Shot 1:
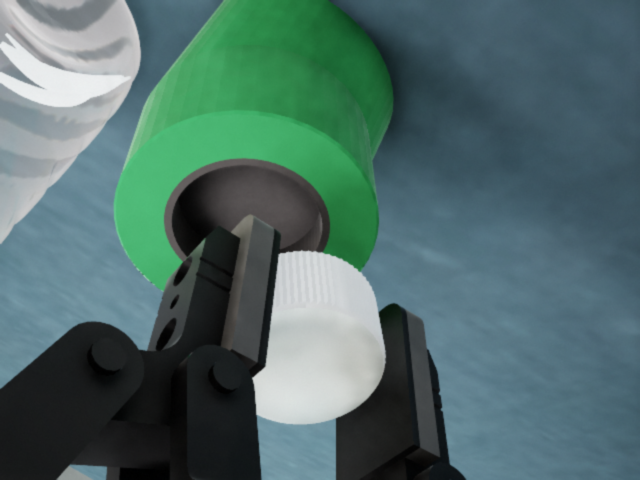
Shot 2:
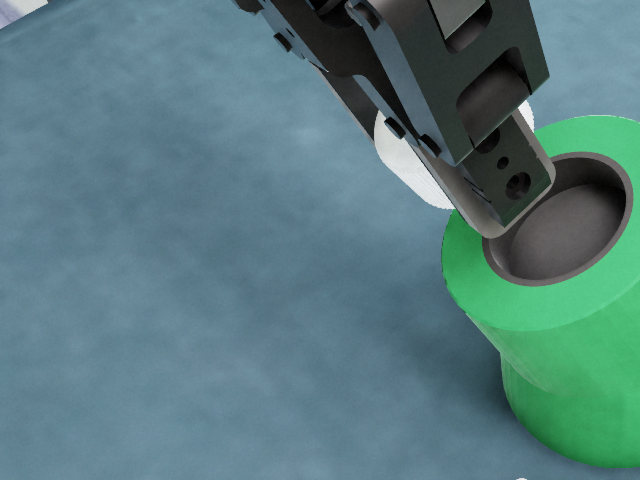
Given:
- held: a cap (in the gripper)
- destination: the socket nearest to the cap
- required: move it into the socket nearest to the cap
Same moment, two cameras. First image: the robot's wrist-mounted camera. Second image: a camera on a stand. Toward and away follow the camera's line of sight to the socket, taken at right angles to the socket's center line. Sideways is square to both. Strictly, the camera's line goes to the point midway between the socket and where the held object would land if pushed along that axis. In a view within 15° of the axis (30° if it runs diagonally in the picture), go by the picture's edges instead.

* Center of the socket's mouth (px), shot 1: (247, 227)
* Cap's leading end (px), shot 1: (300, 312)
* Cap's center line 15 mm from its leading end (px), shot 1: (303, 360)
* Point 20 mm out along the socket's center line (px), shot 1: (241, 287)
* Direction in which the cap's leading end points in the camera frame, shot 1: [-0.07, -0.55, 0.83]
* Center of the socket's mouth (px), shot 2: (555, 217)
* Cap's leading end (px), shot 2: (472, 147)
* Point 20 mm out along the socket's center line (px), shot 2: (517, 166)
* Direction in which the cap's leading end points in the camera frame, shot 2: [0.60, 0.46, 0.65]
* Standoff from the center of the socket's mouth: 2.19 cm
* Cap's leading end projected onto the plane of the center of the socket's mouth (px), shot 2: (514, 202)
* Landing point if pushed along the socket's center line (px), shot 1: (300, 246)
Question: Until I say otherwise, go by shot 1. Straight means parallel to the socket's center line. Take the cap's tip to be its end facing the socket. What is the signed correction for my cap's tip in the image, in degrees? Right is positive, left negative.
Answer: 3°
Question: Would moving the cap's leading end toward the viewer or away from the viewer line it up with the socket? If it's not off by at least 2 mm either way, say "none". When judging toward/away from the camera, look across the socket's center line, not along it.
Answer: Toward
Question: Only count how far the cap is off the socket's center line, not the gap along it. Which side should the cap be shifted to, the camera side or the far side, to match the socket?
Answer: The camera side, 5.0 mm.
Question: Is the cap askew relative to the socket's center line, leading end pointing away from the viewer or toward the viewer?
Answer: Away
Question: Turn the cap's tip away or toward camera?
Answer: toward
